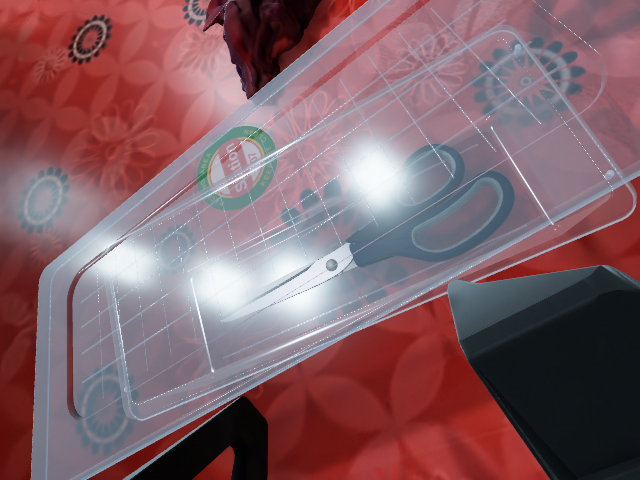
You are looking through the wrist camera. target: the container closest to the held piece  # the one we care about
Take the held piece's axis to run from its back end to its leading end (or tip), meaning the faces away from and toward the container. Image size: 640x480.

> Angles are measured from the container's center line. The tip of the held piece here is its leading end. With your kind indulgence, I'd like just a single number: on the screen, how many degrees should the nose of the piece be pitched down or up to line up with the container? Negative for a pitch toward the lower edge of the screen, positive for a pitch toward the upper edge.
+6°

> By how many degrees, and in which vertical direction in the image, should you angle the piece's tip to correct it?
6° up

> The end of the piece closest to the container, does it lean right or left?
It leans right.

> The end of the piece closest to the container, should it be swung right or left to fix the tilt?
It should be swung left.

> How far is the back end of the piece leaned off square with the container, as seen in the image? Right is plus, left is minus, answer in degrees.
-10°

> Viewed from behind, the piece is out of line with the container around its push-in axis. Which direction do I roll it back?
Clockwise

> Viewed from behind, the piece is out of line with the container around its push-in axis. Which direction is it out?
Counterclockwise

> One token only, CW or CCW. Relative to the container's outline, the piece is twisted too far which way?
CCW

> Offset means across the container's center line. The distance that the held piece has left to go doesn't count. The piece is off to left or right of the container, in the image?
Right

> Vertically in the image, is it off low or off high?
Low
